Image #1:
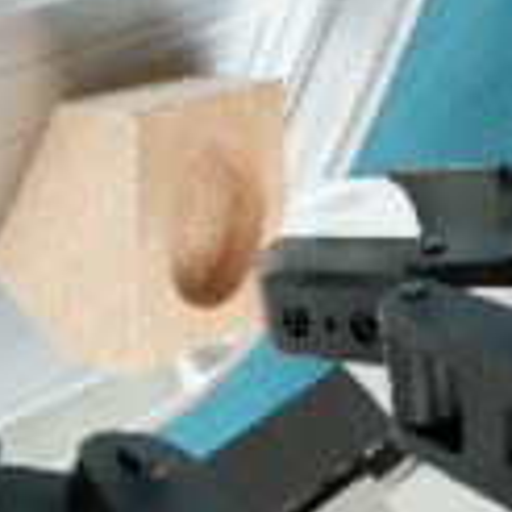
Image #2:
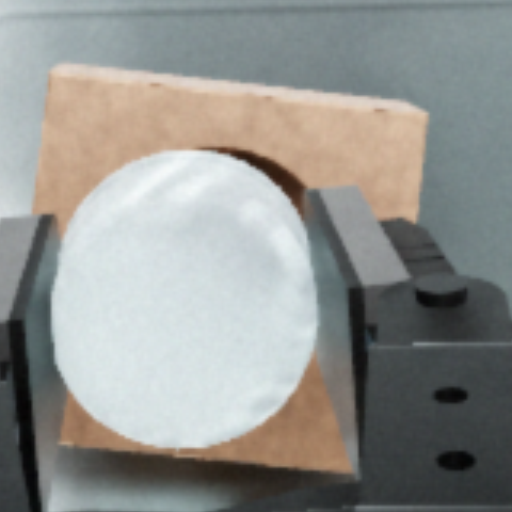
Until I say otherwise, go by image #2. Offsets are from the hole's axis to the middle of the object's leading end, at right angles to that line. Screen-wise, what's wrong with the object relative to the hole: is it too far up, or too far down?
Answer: It's too far up on the screen.
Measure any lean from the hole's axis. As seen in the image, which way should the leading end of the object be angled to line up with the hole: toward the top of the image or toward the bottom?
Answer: bottom
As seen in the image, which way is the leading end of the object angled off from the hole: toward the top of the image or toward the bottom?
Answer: top
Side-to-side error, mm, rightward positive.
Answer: -4 mm
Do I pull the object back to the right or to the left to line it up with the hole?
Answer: right
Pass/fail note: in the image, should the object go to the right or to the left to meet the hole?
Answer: To the right
